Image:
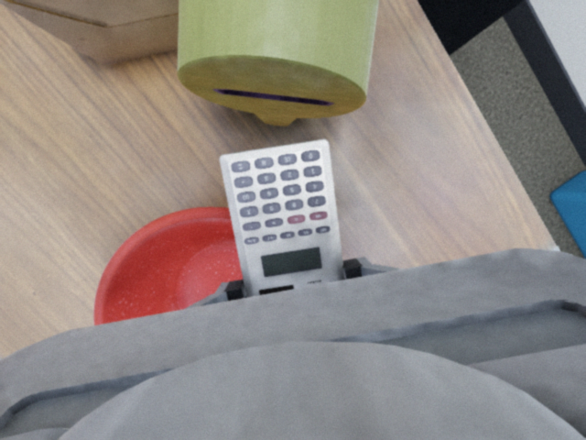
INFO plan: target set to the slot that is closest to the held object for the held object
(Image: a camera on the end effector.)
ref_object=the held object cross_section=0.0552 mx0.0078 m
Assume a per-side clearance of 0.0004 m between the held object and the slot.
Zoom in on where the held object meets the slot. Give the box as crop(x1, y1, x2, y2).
crop(110, 10, 450, 350)
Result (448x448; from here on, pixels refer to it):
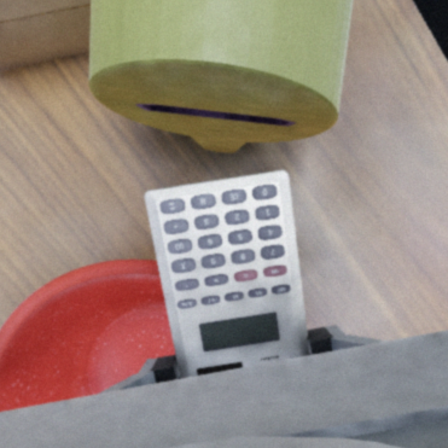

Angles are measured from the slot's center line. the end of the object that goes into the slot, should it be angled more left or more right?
right

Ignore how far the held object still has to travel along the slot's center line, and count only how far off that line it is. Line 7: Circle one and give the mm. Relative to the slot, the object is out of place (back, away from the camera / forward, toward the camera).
Forward, toward the camera, 5.5 mm

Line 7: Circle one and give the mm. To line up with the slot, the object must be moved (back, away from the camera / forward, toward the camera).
Back, away from the camera, 5.5 mm

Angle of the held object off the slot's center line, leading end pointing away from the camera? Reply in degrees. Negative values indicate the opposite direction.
-1

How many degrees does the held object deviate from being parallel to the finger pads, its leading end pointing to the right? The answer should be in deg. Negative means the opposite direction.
2
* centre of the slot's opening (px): (217, 115)
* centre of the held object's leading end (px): (215, 180)
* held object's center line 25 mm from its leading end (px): (226, 245)
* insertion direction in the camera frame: [0.09, -0.98, -0.16]
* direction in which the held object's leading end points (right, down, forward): [-0.15, -0.97, -0.19]
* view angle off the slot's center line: 75°
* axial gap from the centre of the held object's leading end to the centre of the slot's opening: 0.0248 m
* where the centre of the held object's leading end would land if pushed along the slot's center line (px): (221, 111)
